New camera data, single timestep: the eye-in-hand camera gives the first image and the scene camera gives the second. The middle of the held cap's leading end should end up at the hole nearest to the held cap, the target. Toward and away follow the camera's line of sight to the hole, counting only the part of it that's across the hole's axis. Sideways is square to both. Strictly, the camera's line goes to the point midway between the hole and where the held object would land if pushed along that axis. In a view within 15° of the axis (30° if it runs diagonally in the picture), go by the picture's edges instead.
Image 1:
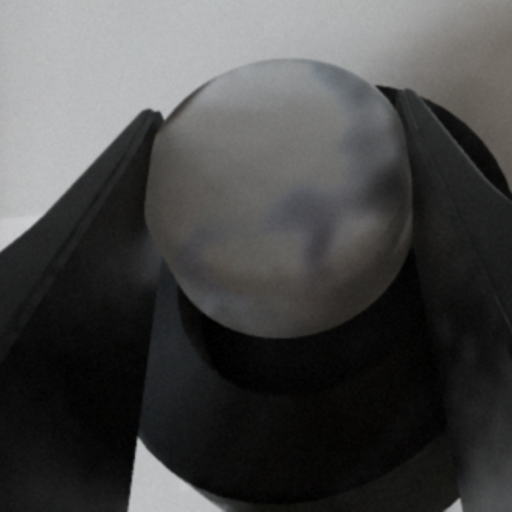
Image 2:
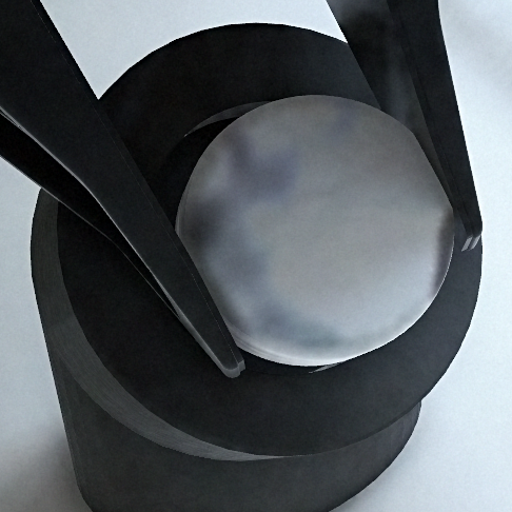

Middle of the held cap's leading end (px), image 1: x=291, y=212
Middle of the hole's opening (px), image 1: x=306, y=250
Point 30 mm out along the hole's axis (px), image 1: x=245, y=150
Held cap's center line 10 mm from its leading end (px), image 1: x=284, y=180
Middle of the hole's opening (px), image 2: x=285, y=236
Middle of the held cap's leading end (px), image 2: x=307, y=239
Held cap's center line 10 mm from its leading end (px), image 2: x=315, y=232
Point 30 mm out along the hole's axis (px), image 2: x=347, y=204
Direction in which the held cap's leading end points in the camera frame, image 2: [-0.29, 0.07, 0.95]
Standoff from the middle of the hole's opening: 8.8 mm
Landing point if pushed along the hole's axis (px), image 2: x=290, y=247
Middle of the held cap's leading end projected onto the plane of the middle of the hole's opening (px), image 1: x=307, y=238
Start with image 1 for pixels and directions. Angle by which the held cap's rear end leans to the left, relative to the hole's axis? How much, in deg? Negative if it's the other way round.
-8.5
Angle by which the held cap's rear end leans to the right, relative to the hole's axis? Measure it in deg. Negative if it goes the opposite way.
8.5
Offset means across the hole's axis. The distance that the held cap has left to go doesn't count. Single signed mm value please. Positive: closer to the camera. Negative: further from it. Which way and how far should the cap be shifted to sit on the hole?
1.8
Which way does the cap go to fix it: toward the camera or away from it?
Toward the camera, 1.8 mm.
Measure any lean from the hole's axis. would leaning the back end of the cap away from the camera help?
yes
